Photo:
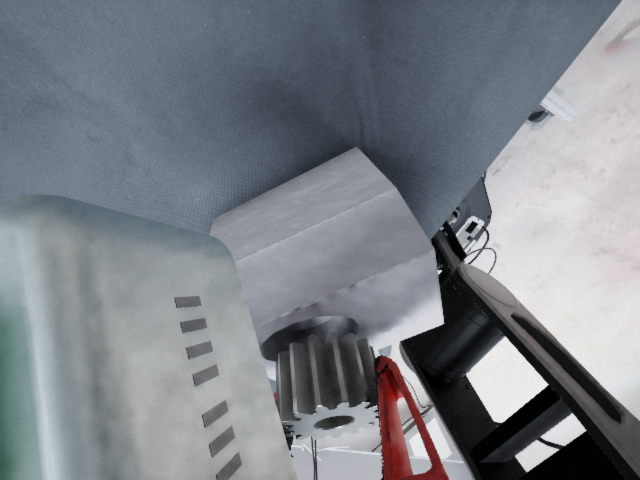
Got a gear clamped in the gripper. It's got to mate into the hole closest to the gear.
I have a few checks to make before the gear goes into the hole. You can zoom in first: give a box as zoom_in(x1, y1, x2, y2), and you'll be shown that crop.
zoom_in(200, 260, 380, 440)
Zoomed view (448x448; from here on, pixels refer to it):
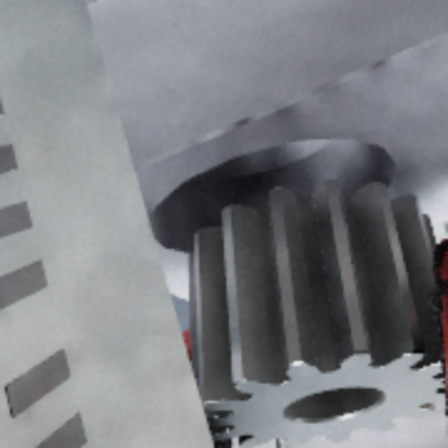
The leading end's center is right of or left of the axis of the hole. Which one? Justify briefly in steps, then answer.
Leading end at [310, 242], hole at [275, 202]
Gap along the axis ≈ 5.9 mm
Pushed straight in, it lands at [301, 209]
Its miss has a component of 23.7 px right
Scale that way ≈ 5.76 px/mm
Offset = 23.7 / 5.76 = 4.1 mm
=> Right
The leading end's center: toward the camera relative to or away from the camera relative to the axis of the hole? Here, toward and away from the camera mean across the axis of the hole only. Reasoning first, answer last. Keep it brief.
Leading end at [310, 242], hole at [275, 202]
Gap along the axis ≈ 5.9 mm
Pushed straight in, it lands at [301, 209]
Its miss has a component of 14.1 px away from the camera
Scale that way ≈ 2.15 px/mm
Offset = 14.1 / 2.15 = 6.6 mm
=> Away
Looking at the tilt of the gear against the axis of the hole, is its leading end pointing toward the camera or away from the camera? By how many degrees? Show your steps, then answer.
If it were straight, the gear would be seen about 72° from end-on
It's seen about 65° from end-on
Its rear end leans 72 - 65 = 7° toward the camera, so its leading end points away from the camera
=> Away, 7°
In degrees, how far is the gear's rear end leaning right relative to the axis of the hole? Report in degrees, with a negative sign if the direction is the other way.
-6
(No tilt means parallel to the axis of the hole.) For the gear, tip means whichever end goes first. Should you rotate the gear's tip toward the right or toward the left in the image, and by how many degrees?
Toward the left, 6°
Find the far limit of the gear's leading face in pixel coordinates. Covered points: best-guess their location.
[319, 290]
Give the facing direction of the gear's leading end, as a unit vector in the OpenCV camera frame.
[-0.13, -0.69, 0.71]
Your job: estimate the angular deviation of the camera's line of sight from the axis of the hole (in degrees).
69°
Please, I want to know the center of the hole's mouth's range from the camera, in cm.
13.8 cm
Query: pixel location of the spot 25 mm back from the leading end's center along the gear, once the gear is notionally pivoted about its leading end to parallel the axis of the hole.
[352, 402]
